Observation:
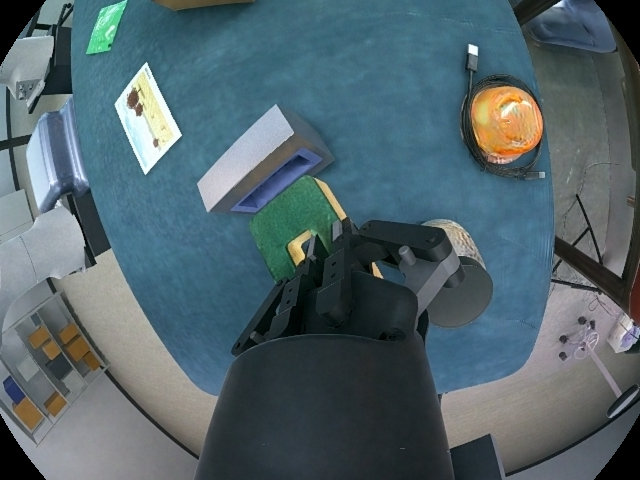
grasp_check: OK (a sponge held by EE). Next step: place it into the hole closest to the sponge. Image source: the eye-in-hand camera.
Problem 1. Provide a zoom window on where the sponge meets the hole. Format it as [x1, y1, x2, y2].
[180, 80, 350, 250]
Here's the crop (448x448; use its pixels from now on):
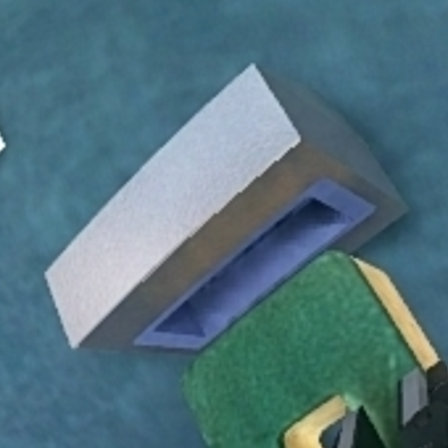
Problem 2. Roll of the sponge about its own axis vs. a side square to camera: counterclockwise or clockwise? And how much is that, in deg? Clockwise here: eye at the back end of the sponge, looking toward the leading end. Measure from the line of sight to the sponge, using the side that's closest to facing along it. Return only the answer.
Counterclockwise, 24°
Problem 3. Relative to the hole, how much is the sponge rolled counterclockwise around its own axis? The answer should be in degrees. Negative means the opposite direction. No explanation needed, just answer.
-2
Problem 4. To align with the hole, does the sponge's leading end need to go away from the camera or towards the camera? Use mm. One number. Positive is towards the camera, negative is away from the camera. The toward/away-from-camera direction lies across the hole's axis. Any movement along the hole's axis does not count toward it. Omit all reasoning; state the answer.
-5.5
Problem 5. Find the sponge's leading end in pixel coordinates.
(274,316)
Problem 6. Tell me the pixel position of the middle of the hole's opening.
(251,274)
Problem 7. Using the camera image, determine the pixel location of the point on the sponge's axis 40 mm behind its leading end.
(331,421)
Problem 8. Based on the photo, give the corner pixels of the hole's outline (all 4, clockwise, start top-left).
(151,331), (309,195), (355,219), (208,337)
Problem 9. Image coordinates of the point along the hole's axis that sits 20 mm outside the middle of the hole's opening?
(277,322)
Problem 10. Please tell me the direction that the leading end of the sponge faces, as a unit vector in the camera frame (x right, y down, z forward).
[-0.48, -0.85, 0.22]
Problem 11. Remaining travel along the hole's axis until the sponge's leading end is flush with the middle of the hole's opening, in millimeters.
20.0 mm
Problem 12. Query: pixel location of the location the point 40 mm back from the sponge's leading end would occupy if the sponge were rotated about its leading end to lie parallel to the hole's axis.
(331,423)
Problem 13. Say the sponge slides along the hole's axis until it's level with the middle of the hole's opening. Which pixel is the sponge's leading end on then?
(249,267)
